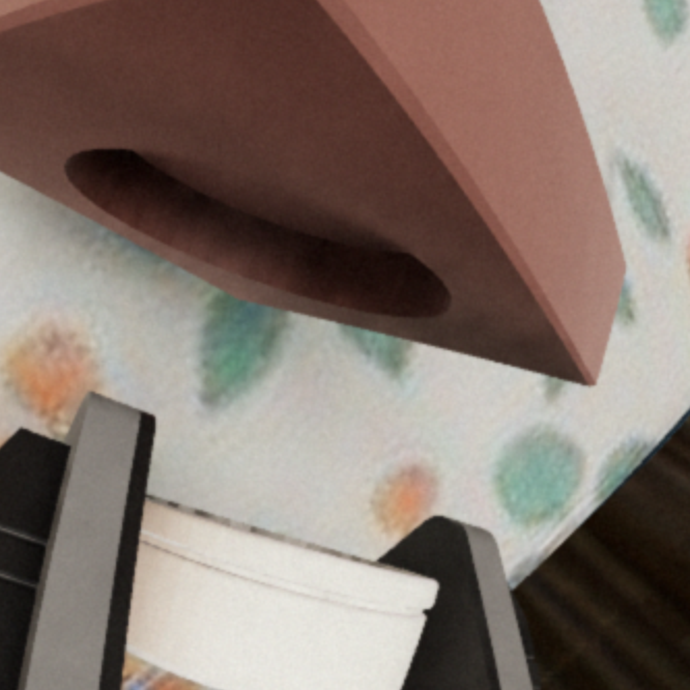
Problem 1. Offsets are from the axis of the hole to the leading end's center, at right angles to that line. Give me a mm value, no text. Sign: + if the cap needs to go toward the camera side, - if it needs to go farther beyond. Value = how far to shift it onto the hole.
4
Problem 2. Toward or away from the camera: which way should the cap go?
Toward the camera
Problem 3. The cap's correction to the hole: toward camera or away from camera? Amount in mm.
Toward camera, 4 mm.
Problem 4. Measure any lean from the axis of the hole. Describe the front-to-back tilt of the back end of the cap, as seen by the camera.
Leaning toward the camera
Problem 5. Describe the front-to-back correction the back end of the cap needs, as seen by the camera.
Leaning away from the camera
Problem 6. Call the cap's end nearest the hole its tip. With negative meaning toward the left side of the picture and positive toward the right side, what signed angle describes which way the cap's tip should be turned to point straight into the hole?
+2°
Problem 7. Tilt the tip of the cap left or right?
Right
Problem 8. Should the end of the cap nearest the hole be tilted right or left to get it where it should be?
right
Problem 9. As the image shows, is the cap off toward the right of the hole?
Yes
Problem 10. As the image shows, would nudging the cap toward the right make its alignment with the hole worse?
Yes
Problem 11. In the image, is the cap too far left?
No
